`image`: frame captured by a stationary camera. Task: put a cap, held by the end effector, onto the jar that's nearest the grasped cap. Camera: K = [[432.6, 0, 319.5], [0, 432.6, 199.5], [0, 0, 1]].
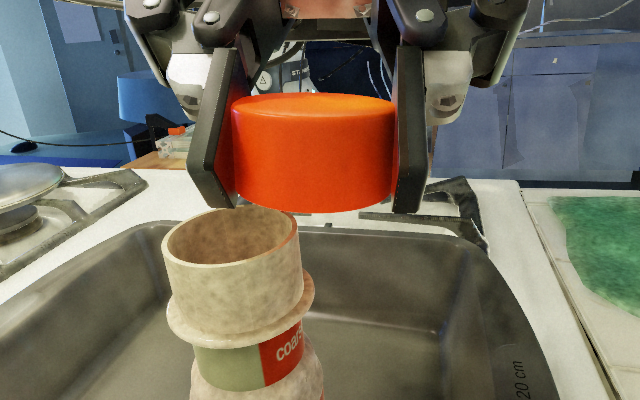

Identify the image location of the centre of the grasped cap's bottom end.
(313, 184)
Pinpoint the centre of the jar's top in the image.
(230, 230)
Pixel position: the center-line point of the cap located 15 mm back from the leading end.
(314, 130)
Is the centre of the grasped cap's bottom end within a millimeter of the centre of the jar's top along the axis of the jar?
No
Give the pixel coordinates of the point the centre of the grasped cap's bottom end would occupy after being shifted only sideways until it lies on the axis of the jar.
(224, 191)
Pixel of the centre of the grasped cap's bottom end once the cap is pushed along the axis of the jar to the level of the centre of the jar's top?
(316, 223)
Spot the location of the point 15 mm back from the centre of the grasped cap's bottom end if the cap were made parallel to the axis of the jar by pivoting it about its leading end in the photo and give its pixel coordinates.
(309, 131)
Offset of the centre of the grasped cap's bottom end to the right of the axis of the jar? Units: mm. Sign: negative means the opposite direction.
24.8
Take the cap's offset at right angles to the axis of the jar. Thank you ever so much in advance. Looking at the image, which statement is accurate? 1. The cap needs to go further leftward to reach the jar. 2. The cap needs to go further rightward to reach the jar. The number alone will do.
1
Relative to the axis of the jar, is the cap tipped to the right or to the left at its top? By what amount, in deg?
5° right
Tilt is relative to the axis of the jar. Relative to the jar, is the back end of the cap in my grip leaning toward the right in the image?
Yes
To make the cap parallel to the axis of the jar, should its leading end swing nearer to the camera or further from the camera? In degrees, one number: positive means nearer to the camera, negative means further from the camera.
-1
